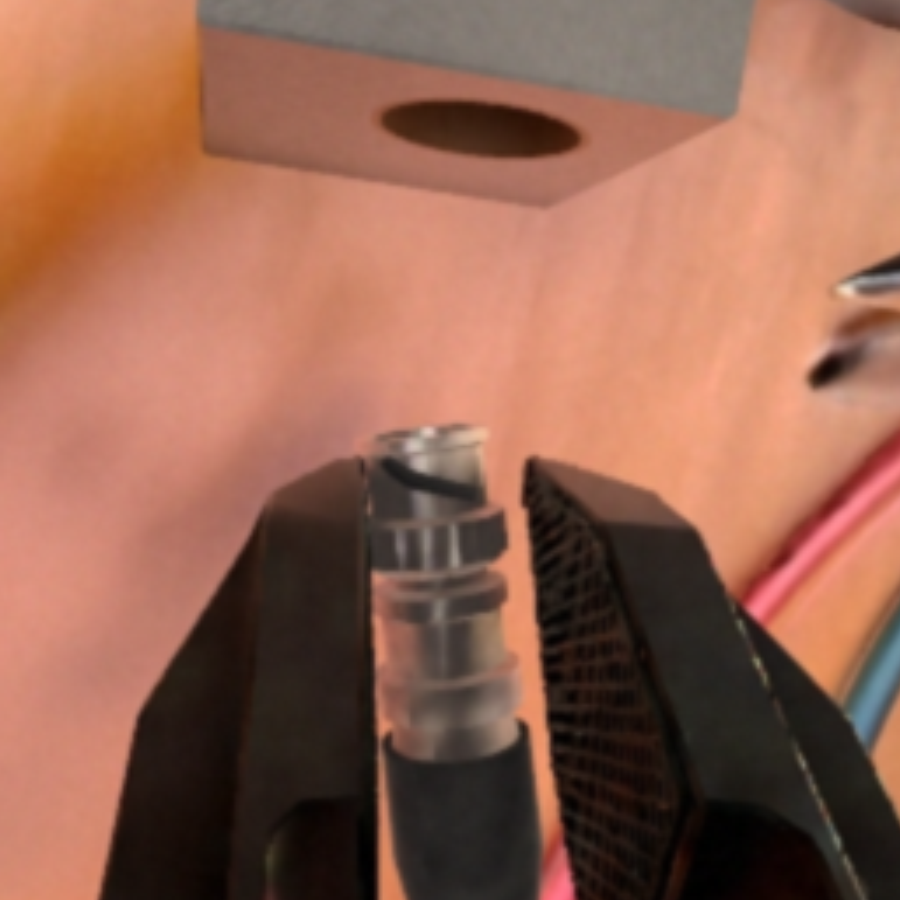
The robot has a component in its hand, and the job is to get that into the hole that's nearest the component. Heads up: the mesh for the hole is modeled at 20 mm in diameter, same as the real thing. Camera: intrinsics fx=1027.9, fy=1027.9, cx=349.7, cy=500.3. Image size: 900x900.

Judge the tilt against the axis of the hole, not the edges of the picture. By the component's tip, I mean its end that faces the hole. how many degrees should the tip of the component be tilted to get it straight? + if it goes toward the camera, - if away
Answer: -3°
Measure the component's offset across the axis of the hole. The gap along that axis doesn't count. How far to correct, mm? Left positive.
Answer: -1.8 mm
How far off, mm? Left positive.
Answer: 1.8 mm
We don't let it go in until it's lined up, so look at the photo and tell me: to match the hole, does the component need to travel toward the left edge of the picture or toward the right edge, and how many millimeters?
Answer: Toward the right edge, 1.8 mm
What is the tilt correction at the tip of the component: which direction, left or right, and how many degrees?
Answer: Right, 14°
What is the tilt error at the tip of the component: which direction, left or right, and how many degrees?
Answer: Left, 14°
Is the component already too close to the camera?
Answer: Yes
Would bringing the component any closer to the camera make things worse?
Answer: Yes
